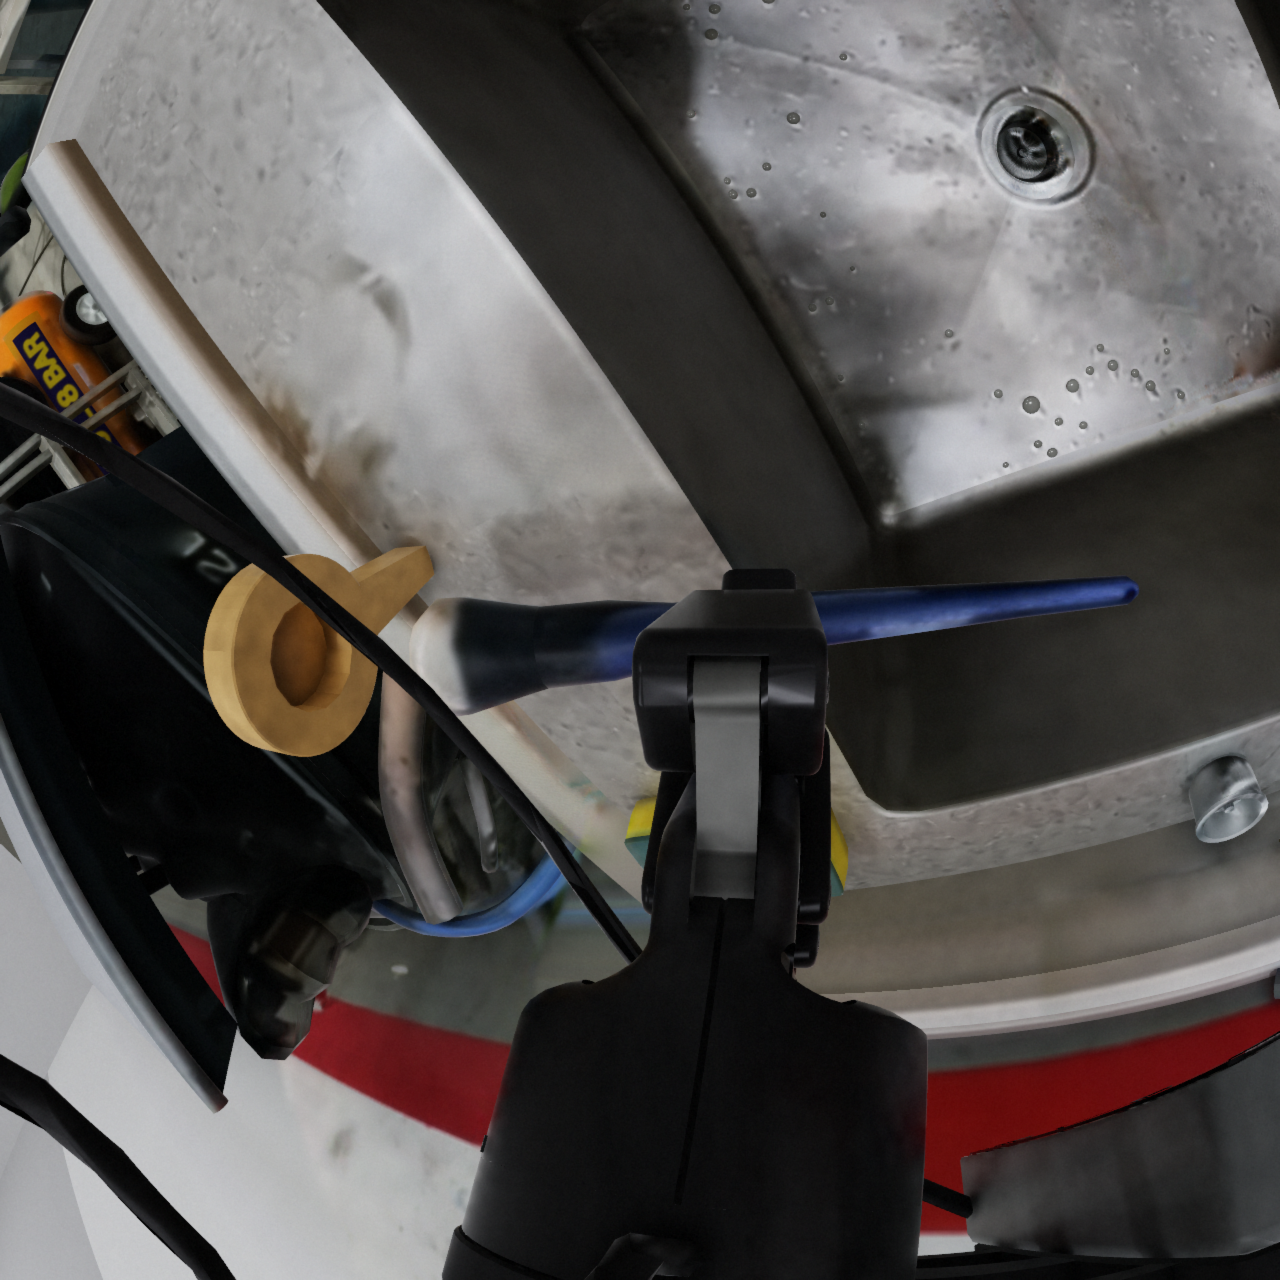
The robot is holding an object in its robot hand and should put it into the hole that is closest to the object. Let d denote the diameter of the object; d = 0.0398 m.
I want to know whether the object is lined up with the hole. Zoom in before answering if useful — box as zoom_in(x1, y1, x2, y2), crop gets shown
zoom_in(170, 420, 710, 960)
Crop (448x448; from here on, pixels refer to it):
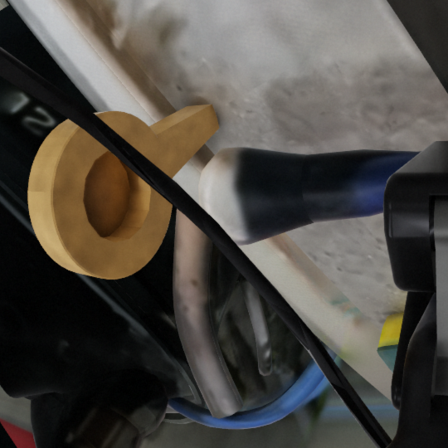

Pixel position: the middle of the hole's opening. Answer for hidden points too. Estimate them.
(118, 195)

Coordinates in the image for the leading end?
(215, 198)

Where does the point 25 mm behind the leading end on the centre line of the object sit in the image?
(272, 192)

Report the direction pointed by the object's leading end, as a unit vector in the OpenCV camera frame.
[-0.99, 0.10, 0.14]

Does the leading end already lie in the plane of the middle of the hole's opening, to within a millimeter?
No

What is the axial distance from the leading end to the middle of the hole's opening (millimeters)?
46.5

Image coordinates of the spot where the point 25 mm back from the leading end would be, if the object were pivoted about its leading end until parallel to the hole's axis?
(267, 200)

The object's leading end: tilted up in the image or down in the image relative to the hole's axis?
Down

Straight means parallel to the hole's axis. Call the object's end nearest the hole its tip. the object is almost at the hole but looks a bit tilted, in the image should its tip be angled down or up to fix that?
its tip should be angled up.

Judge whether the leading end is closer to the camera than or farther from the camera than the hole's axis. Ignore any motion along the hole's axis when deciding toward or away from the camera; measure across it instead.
Farther

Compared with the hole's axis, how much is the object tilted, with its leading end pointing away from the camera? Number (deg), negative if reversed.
-11

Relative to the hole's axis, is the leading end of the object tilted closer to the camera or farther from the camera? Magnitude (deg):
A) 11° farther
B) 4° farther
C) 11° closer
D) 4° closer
C
